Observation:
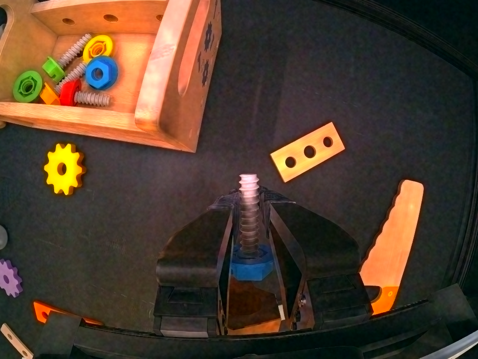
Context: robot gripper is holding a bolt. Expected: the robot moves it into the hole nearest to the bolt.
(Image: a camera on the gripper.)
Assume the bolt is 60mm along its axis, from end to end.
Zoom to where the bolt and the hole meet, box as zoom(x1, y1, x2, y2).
zoom(110, 150, 310, 350)
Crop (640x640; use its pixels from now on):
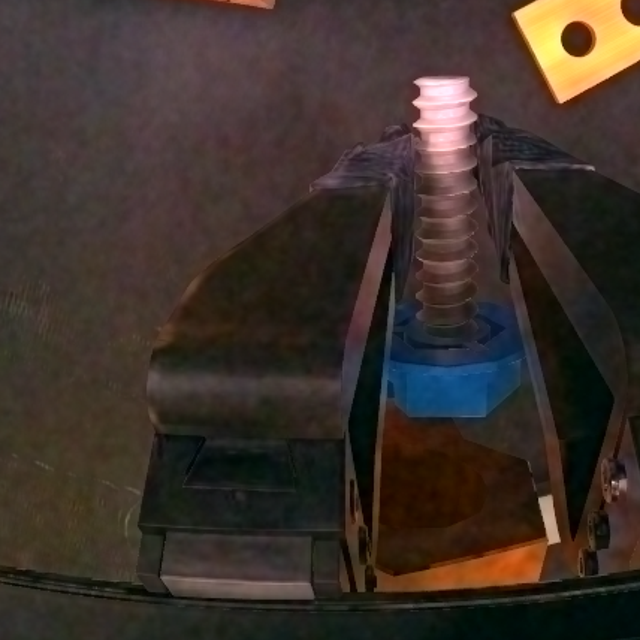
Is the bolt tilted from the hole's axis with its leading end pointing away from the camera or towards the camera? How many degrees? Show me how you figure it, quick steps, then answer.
If it were straight, the bolt would be seen about 68° from end-on
It's seen about 64° from end-on
Its back end leans 68 - 64 = 4° towards the camera, so its leading end points away from the camera
Answer: 4° away
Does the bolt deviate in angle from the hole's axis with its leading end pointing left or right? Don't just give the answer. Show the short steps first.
Leading end at [447, 389]
50 mm back along its center line: [445, 134]
If it were straight, that would be at [486, 135]
The difference has a component of 41.0 px left
At about 5.53 px/mm, that's 41.0 / 5.53 = 7.4 mm
Its back end leans asin(7.4 / 50) = 9° that way, so its leading end points right
Answer: Right
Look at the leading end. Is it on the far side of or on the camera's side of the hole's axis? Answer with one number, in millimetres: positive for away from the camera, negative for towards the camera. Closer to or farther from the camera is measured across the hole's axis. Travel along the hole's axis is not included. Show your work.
Leading end at [447, 389], hole at [400, 481]
Gap along the axis ≈ 21.0 mm
Pushed straight in, it lands at [431, 481]
Its miss has a component of 4.5 px away from the camera
Scale that way ≈ 2.35 px/mm
Offset = 4.5 / 2.35 = 1.9 mm
Answer: 1.9
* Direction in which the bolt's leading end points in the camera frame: [0.02, 1.00, 0.09]
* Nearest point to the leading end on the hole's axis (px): [415, 388]
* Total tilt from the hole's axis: 9°
